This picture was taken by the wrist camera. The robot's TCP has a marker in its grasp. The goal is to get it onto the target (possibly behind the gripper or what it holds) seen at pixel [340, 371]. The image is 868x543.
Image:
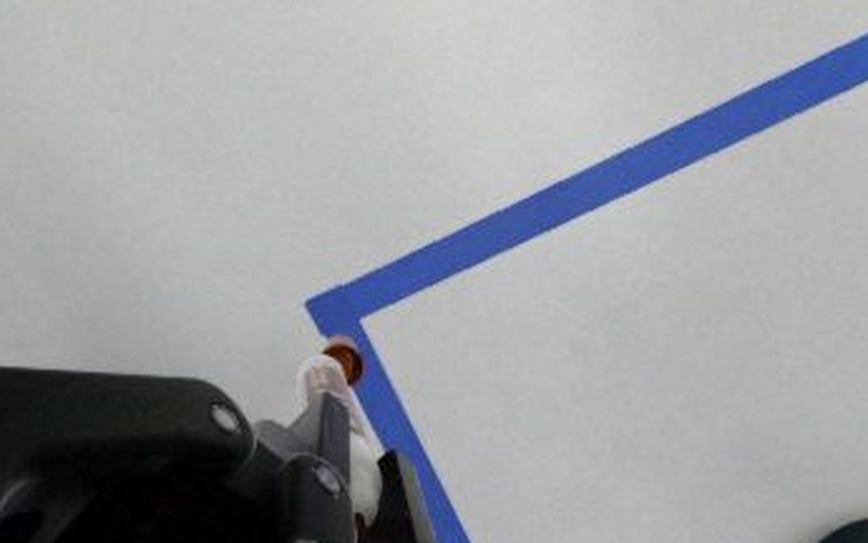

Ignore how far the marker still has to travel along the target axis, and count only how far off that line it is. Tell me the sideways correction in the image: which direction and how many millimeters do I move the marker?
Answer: Right, 8 mm

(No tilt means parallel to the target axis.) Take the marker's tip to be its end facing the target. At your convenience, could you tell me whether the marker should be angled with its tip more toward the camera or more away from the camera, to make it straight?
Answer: Toward

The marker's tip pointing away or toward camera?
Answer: away

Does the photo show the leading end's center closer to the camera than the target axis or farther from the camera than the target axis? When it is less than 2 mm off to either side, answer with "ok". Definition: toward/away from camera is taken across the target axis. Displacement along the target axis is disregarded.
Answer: ok

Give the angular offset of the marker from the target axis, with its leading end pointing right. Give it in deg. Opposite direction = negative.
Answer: -4.7

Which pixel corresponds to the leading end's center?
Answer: (320, 377)

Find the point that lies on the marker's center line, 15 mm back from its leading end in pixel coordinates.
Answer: (322, 388)

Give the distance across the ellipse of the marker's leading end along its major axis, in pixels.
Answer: 46 px

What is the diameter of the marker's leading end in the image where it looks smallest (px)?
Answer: 45 px

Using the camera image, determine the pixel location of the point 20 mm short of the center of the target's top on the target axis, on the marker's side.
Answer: (340, 389)

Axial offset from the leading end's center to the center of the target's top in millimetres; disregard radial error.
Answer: Unclear at this size: probably 3 to 24 mm. A closer look would help.

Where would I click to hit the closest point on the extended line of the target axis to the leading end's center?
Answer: (340, 376)

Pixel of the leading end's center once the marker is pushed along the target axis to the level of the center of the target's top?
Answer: (320, 372)
